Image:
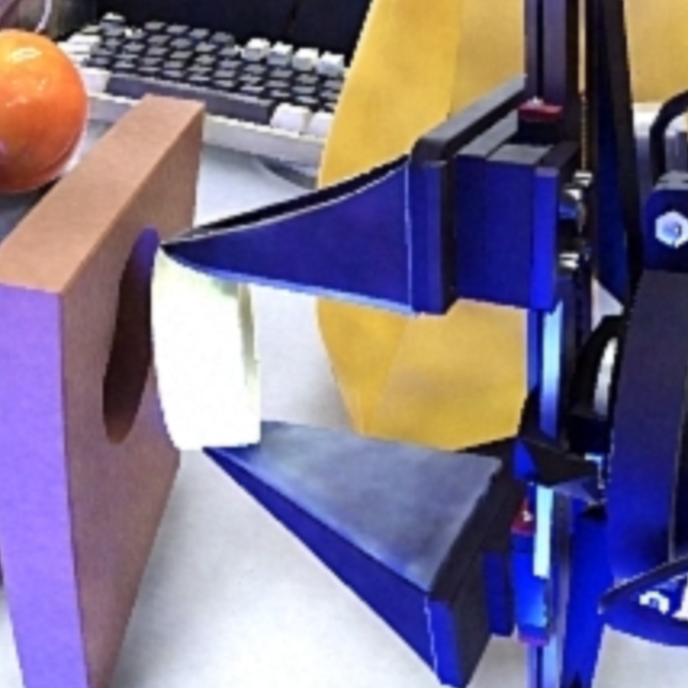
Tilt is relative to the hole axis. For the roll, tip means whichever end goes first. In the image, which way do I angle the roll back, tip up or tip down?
Tip up
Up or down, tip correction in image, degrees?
Up 14°
